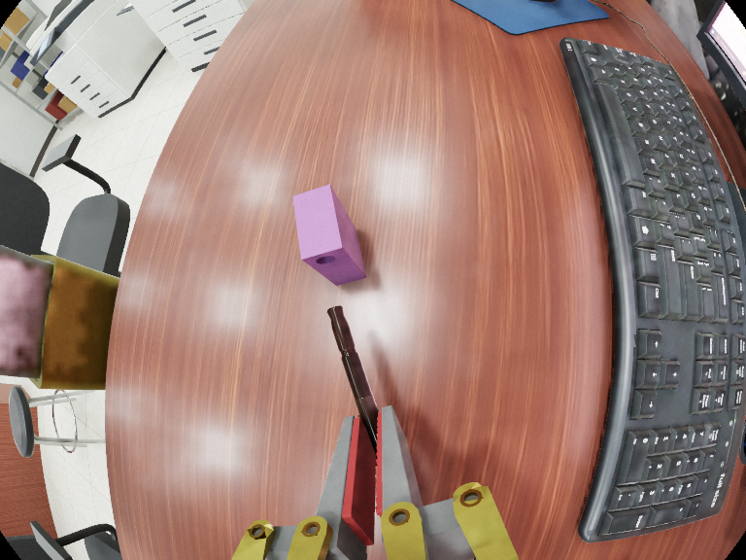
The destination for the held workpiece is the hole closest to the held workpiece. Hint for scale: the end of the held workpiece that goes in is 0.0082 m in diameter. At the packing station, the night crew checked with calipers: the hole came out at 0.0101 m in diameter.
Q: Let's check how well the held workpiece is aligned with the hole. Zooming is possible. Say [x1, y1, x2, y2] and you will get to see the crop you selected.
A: [250, 230, 390, 370]
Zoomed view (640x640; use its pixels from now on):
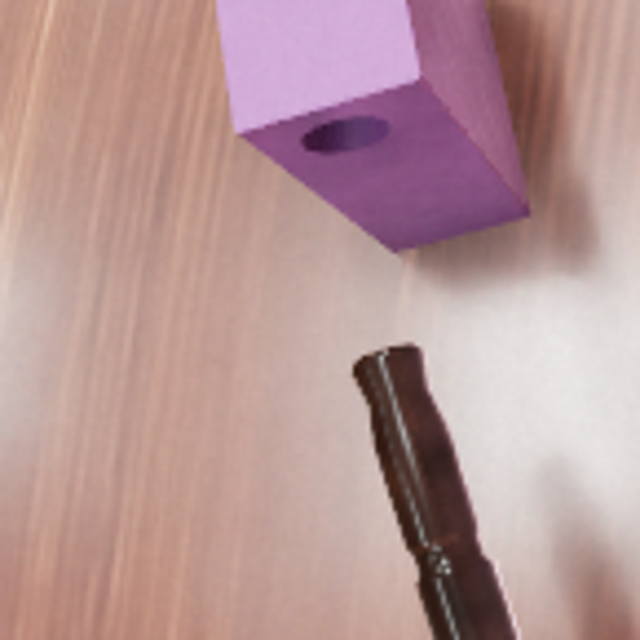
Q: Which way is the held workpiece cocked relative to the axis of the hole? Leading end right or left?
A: left
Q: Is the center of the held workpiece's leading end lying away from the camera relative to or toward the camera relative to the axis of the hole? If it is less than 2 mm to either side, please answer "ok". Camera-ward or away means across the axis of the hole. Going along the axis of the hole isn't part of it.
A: ok
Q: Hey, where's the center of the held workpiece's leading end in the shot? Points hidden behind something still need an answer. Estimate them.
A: [385, 353]
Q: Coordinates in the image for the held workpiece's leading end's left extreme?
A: [348, 364]
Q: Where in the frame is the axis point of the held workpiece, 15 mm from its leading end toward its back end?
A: [428, 490]
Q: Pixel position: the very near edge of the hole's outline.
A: [343, 118]
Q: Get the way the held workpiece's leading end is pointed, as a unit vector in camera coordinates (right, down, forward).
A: [-0.31, -0.93, 0.19]
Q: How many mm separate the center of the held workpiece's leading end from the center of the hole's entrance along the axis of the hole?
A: 24.7 mm
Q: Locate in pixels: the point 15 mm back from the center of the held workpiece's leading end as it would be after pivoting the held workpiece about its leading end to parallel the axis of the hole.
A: [413, 493]
